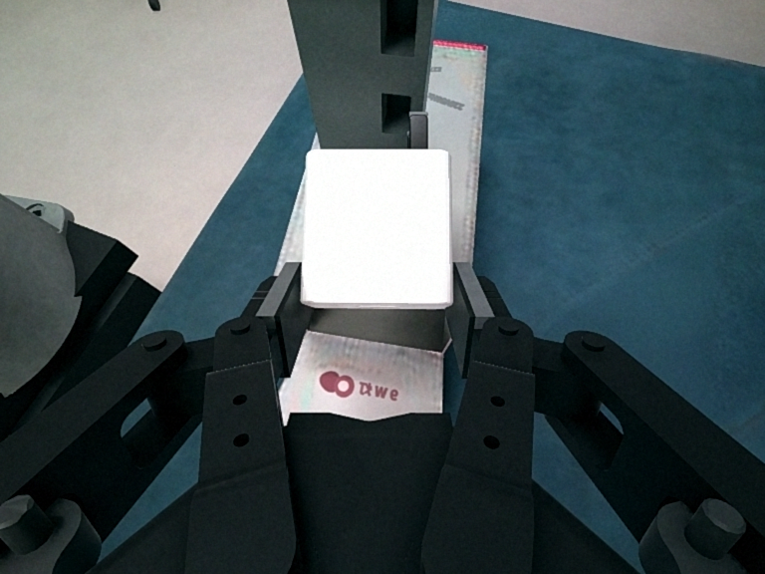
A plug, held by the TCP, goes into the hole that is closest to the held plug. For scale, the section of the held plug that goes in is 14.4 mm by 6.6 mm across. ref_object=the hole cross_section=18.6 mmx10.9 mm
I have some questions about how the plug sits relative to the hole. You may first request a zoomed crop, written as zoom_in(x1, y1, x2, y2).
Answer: zoom_in(290, 80, 490, 280)
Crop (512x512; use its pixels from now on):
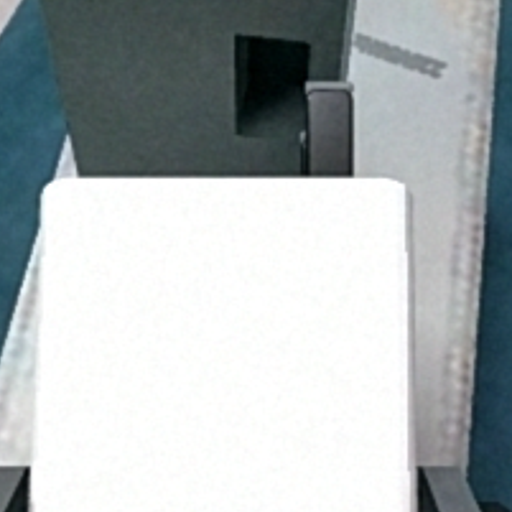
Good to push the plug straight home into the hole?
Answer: Not yet. Swing the plug's rear end 10° to the left and 15° toward the viewer, pivoting on its leading end. Move the plug 8 mm to the left and 2 mm away from the viewer. Then slide it straight in.
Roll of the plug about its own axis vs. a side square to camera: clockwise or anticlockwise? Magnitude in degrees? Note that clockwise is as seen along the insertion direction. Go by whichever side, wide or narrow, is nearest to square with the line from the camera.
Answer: 4° clockwise
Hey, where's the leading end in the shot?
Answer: (325, 108)
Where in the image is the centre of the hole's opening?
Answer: (270, 91)
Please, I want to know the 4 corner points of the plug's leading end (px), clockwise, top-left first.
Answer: (305, 79), (353, 79), (344, 135), (301, 135)
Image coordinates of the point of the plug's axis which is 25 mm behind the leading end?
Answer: (326, 273)
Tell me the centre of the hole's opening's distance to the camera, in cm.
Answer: 15.7 cm
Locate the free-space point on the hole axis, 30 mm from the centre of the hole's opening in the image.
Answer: (236, 253)
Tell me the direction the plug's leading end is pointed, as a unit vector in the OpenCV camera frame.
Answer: [0.01, -0.99, 0.12]
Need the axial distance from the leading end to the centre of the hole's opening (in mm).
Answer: 3
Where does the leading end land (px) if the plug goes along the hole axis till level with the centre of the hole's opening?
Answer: (328, 92)
